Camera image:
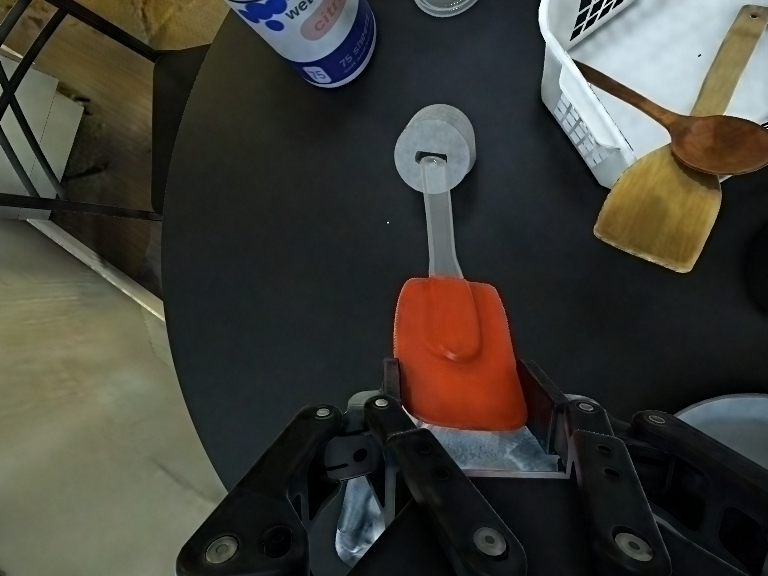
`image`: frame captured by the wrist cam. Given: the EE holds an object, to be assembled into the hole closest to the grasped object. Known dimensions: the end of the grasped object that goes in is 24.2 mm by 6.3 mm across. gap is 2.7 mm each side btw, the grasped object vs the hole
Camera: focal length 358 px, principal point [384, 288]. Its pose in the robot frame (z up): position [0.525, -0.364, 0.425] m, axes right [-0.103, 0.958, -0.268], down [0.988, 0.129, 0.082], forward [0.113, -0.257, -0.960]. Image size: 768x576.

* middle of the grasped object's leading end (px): [432, 158]
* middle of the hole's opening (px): [430, 159]
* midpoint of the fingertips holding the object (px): [454, 377]
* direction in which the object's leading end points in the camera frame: [0.04, -0.69, 0.73]
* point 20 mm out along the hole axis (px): [426, 168]
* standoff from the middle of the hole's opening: 3 mm
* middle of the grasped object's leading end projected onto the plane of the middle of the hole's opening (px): [432, 156]
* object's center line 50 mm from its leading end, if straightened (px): [420, 182]
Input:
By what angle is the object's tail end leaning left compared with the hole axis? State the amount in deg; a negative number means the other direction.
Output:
-13.1
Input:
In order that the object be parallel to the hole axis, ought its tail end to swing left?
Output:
yes
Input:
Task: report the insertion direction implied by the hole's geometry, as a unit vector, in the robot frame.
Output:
[-0.59, 0.00, -0.81]
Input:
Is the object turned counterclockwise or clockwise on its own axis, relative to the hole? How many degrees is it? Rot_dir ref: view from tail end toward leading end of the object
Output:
clockwise, 2.9°
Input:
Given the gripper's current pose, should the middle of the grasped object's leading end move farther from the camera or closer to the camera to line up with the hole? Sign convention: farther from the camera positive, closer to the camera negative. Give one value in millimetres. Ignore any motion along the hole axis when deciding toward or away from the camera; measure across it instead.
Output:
3
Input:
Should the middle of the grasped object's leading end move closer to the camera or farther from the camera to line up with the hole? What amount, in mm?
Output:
farther, 3 mm
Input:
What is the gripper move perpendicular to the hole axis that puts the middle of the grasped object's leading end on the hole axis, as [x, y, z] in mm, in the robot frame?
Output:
[1.6, -1.7, -1.2]
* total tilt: 13.7°
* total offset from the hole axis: 3 mm
